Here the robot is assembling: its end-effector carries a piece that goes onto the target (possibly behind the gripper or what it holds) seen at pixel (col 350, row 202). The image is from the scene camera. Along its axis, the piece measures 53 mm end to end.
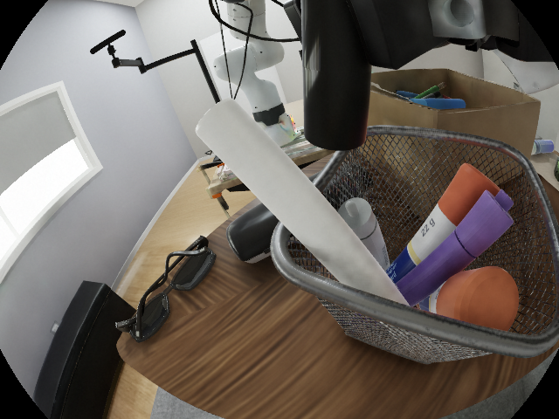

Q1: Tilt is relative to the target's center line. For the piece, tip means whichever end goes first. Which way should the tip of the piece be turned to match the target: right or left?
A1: Right
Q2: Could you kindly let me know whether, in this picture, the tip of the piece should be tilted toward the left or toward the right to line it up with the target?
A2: The tip should be tilted toward the right.
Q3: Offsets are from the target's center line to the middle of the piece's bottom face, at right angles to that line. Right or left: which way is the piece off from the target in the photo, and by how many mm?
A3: Left, 1.9 mm
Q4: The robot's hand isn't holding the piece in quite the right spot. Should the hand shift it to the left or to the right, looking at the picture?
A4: It should shift it to the right.
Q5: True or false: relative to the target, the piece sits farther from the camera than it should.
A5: False
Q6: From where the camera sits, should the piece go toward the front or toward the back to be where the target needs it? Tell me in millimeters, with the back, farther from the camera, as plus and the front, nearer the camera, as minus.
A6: +1.3 mm
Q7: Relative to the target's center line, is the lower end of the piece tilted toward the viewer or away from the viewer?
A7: away
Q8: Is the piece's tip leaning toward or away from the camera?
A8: It's leaning away from the camera.
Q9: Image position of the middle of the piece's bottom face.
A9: [334, 134]
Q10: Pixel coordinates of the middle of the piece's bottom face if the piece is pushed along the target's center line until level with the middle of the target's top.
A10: [345, 205]
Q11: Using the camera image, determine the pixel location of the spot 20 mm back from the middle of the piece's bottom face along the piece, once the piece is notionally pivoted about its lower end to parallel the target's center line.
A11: [320, 69]
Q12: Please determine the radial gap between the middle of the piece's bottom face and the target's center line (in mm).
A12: 2.3
